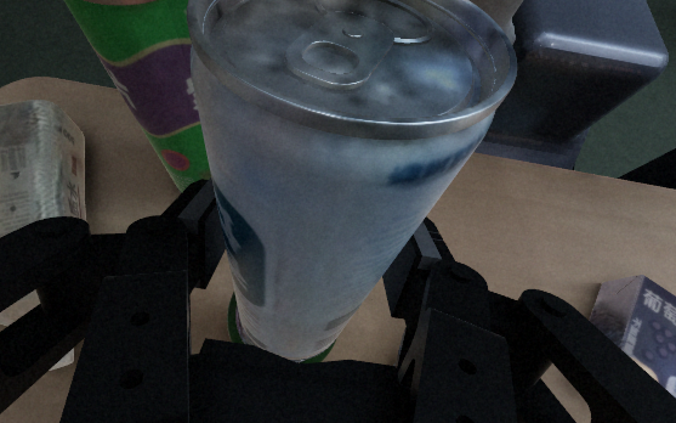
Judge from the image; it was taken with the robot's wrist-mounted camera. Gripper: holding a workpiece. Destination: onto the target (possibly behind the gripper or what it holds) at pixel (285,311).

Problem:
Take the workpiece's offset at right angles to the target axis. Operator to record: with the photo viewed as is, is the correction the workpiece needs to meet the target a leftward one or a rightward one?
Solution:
Leftward
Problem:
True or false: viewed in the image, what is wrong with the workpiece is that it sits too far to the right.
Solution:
True
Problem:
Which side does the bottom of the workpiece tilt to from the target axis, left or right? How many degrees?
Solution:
left, 1°
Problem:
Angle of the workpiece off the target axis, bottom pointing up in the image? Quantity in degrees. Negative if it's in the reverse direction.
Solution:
-12
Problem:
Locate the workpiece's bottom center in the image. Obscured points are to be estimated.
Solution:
(293, 304)
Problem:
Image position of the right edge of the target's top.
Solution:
(334, 311)
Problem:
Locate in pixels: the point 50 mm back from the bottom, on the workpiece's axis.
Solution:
(303, 258)
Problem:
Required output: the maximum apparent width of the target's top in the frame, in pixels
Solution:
102 px
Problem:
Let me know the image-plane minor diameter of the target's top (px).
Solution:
99 px
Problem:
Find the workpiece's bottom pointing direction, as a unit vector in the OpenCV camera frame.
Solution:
[-0.12, 0.55, 0.82]
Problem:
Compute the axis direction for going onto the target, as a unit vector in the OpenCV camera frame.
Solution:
[-0.09, 0.38, 0.92]
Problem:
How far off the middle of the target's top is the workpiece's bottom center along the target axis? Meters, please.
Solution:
Hard to tell when looking along the axis: roughly 0.005 to 0.024 m. A side view would help.
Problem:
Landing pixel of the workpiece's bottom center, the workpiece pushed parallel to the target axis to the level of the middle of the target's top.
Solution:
(291, 308)
